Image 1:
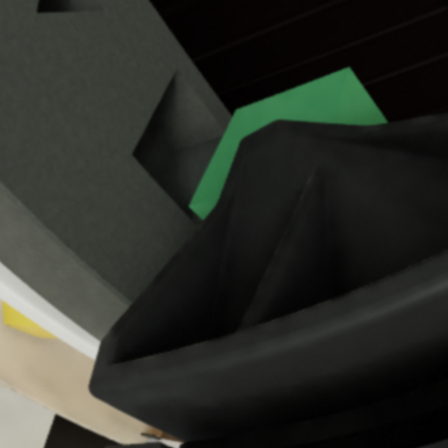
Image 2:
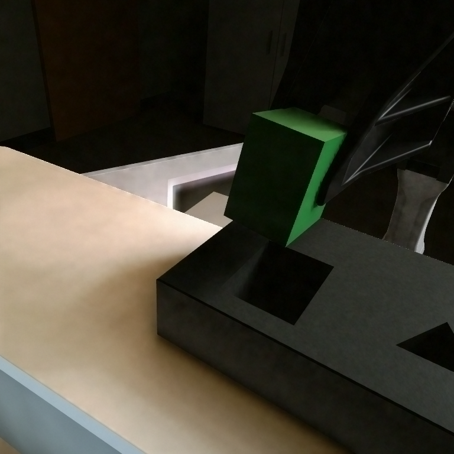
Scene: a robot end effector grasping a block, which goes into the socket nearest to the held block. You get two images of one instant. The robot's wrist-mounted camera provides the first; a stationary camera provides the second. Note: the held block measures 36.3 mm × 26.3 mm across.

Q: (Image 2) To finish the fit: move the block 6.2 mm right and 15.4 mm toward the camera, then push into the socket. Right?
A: No. Swing the block's back end 8.2 deg left and 5.1 deg toward the camera, pivoting on its leading end. Then make that move, and guide it straight in.
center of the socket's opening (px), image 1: [185, 143]
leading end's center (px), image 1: [243, 185]
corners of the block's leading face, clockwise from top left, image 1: [235, 109], [286, 167], [251, 264], [188, 206]
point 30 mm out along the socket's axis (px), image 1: [270, 115]
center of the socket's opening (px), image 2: [279, 276]
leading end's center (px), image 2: [274, 216]
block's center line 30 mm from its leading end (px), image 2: [299, 145]
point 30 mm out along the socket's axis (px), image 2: [293, 209]
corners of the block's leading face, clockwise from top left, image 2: [223, 215], [266, 192], [319, 218], [285, 247]
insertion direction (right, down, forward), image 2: [-0.08, 0.84, 0.54]
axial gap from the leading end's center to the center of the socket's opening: 17.0 mm
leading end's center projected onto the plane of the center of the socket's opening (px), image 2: [268, 251]
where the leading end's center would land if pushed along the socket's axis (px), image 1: [195, 196]
